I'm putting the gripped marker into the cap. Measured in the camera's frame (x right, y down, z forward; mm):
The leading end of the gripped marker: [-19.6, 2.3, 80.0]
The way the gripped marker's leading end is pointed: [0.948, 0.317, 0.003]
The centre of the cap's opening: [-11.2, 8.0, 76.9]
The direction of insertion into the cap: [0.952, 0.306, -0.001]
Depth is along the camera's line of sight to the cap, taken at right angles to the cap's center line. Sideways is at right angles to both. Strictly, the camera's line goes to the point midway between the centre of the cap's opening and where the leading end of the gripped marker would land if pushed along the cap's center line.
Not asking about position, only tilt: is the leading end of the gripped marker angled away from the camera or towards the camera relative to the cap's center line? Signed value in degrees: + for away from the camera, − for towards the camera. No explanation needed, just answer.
0

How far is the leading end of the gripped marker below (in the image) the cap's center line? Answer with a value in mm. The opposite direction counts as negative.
-3.2

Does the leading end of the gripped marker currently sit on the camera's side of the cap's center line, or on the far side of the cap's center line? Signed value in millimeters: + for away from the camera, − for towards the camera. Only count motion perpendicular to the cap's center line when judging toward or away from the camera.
2.8

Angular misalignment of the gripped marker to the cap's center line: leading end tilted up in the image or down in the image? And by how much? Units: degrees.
down, 1°
